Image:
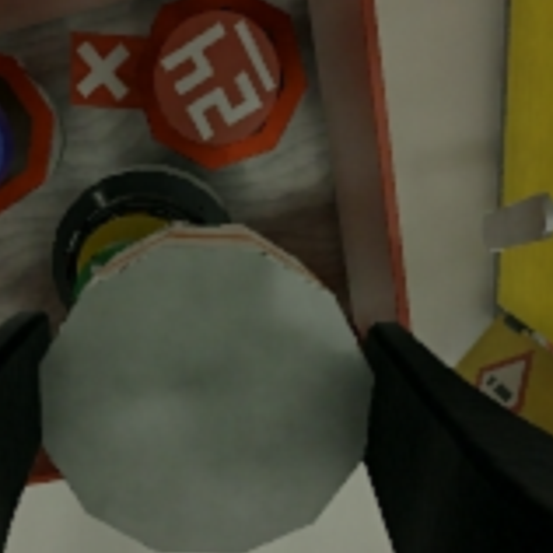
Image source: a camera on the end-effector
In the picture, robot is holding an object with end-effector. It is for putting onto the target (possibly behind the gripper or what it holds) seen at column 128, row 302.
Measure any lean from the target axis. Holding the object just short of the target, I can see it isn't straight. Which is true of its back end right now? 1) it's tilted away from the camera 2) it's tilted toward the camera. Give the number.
2
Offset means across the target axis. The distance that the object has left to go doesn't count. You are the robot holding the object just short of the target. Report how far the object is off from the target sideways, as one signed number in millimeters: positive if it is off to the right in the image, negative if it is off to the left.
+22.7 mm
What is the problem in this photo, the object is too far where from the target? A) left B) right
B
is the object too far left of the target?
no
